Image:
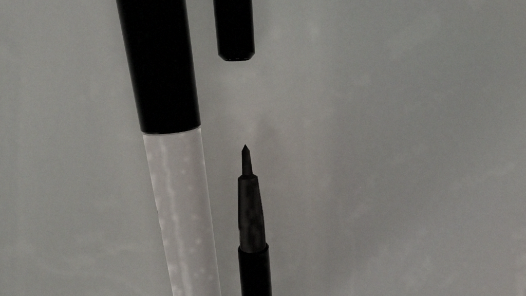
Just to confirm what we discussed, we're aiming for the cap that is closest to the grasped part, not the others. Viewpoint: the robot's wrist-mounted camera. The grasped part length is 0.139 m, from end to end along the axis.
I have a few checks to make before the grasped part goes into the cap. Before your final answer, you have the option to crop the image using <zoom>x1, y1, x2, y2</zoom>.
<zoom>120, 40, 370, 290</zoom>
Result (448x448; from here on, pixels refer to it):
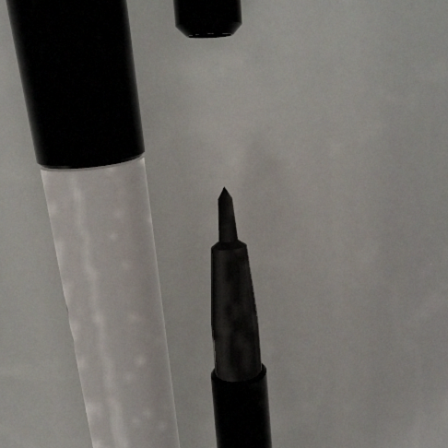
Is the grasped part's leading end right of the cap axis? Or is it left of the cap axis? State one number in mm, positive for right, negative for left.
0.6
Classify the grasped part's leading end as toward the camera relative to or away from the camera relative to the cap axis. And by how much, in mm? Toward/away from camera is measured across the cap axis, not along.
1.8 mm toward
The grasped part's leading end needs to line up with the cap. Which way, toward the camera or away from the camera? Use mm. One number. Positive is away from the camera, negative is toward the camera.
1.8
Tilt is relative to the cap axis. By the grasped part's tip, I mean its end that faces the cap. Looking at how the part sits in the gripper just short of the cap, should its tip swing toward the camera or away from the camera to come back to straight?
Its tip should swing 10° toward the camera.
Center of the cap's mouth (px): (209, 35)
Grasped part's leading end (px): (224, 186)
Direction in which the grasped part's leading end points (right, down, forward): [-0.07, -0.99, -0.09]
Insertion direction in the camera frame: [-0.05, -0.96, -0.26]
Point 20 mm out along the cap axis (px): (219, 163)
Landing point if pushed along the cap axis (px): (213, 34)
